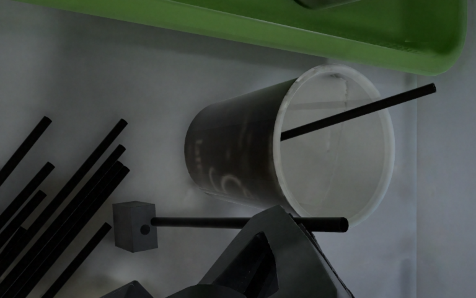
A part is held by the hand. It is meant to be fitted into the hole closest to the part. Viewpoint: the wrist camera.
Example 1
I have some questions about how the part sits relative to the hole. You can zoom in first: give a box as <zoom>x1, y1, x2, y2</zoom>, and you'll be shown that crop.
<zoom>100, 170, 200, 270</zoom>
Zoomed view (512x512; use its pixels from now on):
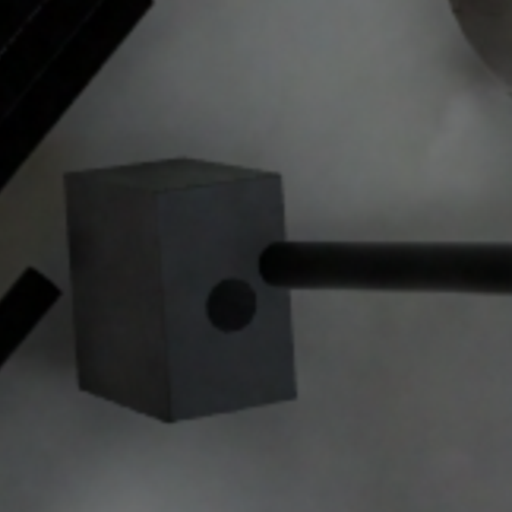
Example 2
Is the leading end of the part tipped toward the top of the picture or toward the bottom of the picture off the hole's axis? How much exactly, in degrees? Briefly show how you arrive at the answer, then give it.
Leading end at (279, 264)
30 mm back along its center line: (449, 267)
If it were straight, that would be at (436, 301)
The difference has a component of 36.4 px toward the top of the picture
At about 12.57 px/mm, that's 36.4 / 12.57 = 2.9 mm
Its tail end leans asin(2.9 / 30) = 6° that way, so its leading end points toward the bottom of the picture
Answer: 6° down
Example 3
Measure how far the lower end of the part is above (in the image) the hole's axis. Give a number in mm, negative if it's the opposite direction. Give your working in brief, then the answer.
Leading end at (279, 264), hole at (231, 305)
Gap along the axis ≈ 0.3 mm
Pushed straight in, it lands at (278, 264)
Its miss has a component of 51.2 px toward the top of the picture
Scale that way ≈ 11.35 px/mm
Offset = 51.2 / 11.35 = 4.5 mm
Answer: 4.5
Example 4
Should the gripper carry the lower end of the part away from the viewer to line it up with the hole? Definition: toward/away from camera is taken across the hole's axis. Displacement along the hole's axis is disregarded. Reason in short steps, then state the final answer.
Leading end at (279, 264), hole at (231, 305)
Gap along the axis ≈ 0.3 mm
Pushed straight in, it lands at (278, 264)
Its miss has a component of 33.9 px away from the viewer
Scale that way ≈ 10.11 px/mm
Offset = 33.9 / 10.11 = 3.4 mm
Answer: no
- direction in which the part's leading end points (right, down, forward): [-0.59, 0.11, 0.80]
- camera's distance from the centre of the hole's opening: 23.8 cm
